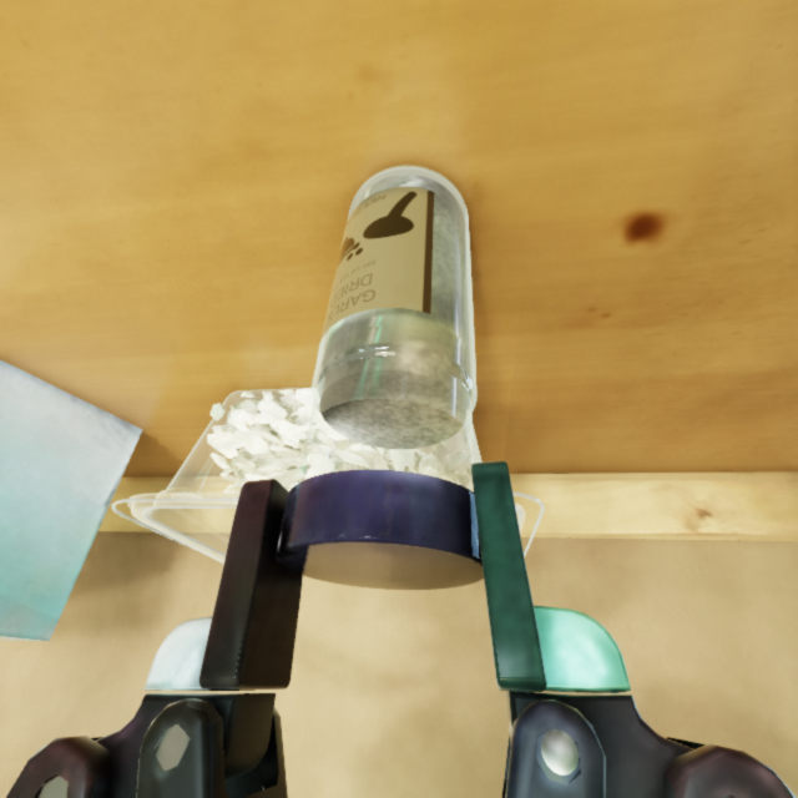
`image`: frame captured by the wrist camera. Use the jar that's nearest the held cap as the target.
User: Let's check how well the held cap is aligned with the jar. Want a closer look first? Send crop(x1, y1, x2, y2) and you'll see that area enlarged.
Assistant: crop(220, 320, 530, 630)
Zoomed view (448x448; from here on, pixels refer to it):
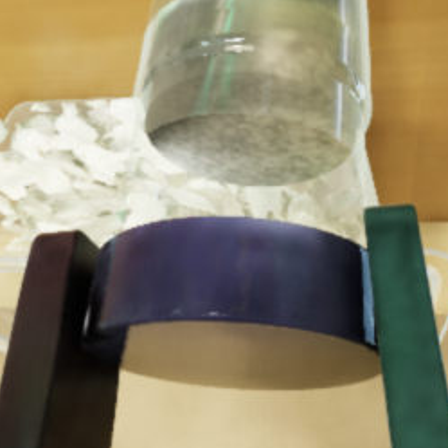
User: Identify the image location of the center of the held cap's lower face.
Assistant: (241, 274)
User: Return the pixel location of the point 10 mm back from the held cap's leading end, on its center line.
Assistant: (237, 341)
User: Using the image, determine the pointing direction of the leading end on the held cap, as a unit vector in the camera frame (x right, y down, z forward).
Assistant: [0.05, -0.83, 0.55]
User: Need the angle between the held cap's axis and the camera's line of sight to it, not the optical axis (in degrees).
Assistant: 71.1
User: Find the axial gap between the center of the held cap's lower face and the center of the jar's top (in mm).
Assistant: 23
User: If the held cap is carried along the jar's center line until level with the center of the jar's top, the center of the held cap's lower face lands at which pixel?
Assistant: (252, 146)
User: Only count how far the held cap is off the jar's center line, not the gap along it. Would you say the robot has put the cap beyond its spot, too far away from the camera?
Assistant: Yes
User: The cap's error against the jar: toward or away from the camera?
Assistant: Away
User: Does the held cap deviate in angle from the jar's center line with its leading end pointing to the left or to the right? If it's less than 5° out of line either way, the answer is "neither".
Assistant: neither
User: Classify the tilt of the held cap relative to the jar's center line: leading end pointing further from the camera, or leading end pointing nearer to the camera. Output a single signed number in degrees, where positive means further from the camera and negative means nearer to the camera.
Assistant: -0.5
